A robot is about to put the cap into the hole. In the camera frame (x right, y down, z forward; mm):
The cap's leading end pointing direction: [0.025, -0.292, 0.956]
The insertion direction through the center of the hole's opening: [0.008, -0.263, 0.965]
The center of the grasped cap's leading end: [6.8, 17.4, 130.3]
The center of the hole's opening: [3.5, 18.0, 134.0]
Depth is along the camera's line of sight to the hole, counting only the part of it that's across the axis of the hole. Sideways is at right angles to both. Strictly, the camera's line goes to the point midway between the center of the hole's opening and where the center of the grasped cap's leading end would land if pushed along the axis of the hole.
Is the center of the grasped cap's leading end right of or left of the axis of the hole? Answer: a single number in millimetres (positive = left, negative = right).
-3
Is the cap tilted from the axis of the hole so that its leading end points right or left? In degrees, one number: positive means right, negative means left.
1
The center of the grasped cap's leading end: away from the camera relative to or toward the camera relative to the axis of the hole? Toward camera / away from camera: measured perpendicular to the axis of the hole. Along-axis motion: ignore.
Toward
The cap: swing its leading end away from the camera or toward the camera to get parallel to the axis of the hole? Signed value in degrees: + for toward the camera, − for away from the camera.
-2
